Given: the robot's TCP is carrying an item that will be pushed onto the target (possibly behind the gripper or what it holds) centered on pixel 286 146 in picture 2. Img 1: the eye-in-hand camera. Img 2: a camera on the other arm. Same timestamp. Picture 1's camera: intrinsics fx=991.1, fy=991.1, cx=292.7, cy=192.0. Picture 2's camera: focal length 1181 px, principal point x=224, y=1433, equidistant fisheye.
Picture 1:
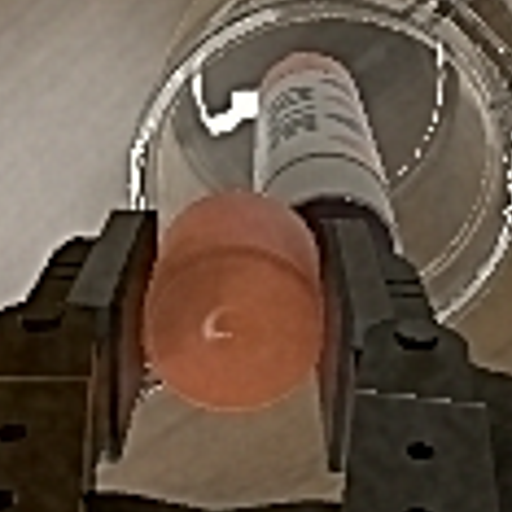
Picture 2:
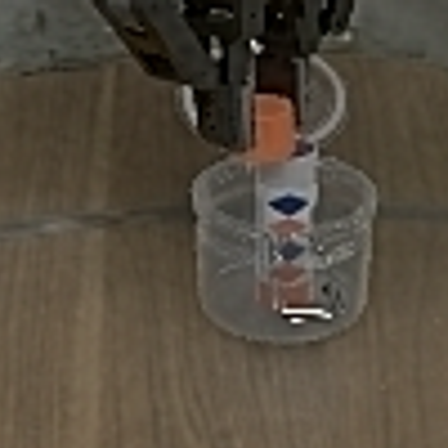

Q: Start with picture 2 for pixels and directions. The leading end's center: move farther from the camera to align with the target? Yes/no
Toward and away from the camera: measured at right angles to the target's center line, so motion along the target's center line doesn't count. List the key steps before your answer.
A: Picture 2: leading end at x=261, y=149, target at x=286, y=146
Picture 1: leading end at x=238, y=266, target at x=330, y=259
Let g be the gap along the axis, d the offset away from picture 2's camera, and s the offset to the right in picture 2
s ≈ -10.2 mm
In picture 2 it looks -1.5 mm out along the axis: 0.87 g + 0.5 d = -1.5
In picture 1 it looks -15.4 mm across the axis (right is positive): 0.89 d + 0.45 s = -15.4
Solving: g = 5.3 mm, d = -12.1 mm
Final answer: yes
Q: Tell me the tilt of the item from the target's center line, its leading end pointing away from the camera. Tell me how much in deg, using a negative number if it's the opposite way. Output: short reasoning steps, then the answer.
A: If it were straight, the item would be seen about 60° from end-on
It's seen about 61° from end-on
Its tail end leans 61 - 60 = 1° farther from the camera, so its leading end points closer to the camera
Final answer: -1
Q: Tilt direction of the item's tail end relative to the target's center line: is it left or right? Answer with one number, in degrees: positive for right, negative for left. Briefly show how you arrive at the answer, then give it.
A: Leading end at x=261, y=149
20 mm back along its center line: x=259, y=113
If it were straight, that would be at x=261, y=114
The difference has a component of 2.3 px left
At about 2.53 px/mm, that's 2.3 / 2.53 = 0.9 mm
Its tail end leans asin(0.9 / 20) = 3° that way, so its leading end points right
Final answer: -3
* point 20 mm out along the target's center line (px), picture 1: x=338, y=314
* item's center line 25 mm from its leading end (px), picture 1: x=232, y=334
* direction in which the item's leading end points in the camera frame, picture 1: [-0.02, -0.32, 0.95]
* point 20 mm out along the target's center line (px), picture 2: x=287, y=112
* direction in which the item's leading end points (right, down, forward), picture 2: [0.07, -0.02, 1.00]
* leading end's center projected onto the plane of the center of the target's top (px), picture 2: x=261, y=158
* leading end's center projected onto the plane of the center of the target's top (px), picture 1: x=239, y=253
